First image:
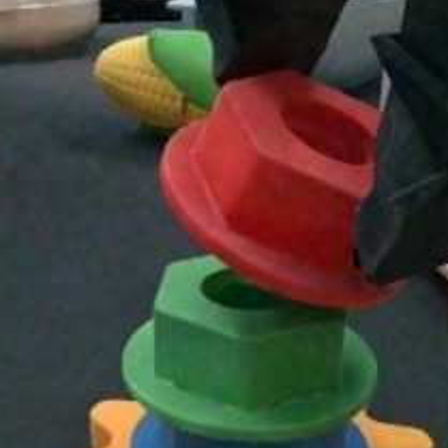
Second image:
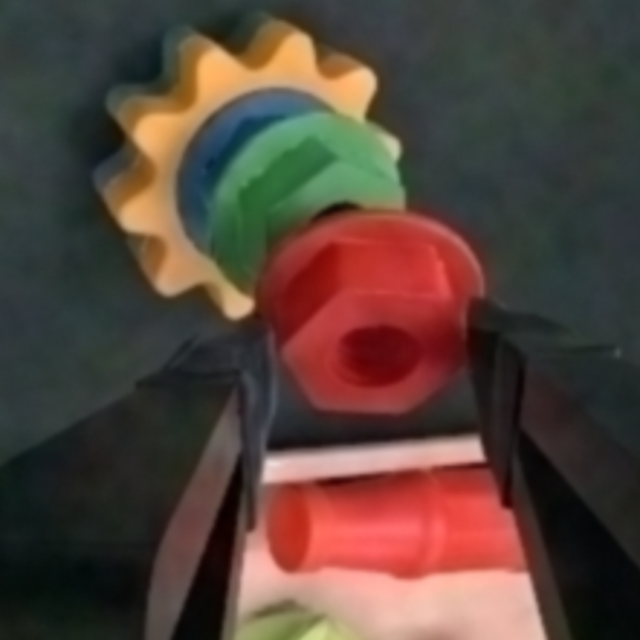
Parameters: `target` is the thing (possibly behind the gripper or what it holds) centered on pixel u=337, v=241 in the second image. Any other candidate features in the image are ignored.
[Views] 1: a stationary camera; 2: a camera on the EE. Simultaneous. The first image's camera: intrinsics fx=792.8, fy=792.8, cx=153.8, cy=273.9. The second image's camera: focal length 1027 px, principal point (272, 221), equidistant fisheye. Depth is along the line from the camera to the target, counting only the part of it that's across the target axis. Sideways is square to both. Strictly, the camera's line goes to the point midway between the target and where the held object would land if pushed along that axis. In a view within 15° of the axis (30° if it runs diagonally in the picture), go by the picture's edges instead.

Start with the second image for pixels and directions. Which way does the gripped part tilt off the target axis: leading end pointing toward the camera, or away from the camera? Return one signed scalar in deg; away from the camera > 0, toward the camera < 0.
+5
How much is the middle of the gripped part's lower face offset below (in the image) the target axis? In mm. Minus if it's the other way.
+2.9
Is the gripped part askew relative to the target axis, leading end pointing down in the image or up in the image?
up
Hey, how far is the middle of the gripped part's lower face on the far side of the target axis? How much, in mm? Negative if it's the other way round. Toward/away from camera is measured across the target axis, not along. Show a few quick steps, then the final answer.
The second image: leading end at (368, 296), target at (337, 241)
The first image: leading end at (284, 210), target at (250, 286)
Let g be the gap along the axis, d the offset away from the second image's camera, and s the offset downward in the second image
s ≈ 2.9 mm
In the second image it looks 9.0 mm out along the axis: 0.61 g + 0.79 d - 0.01 s = 9.0
In the first image it looks 9.9 mm out along the axis: 0.9 g + 0.41 d - 0.16 s = 9.9
Solving: g = 9.7 mm, d = 3.9 mm
=> +3.9
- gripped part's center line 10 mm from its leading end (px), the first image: (320, 148)
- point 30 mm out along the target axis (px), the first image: (258, 51)
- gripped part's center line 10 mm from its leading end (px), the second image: (373, 344)
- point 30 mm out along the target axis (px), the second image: (438, 335)
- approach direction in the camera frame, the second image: [-0.39, -0.40, 0.83]
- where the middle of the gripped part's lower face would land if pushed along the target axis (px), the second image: (339, 268)
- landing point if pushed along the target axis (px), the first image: (281, 278)
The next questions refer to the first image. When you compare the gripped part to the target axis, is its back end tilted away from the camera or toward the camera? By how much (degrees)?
toward, 14°
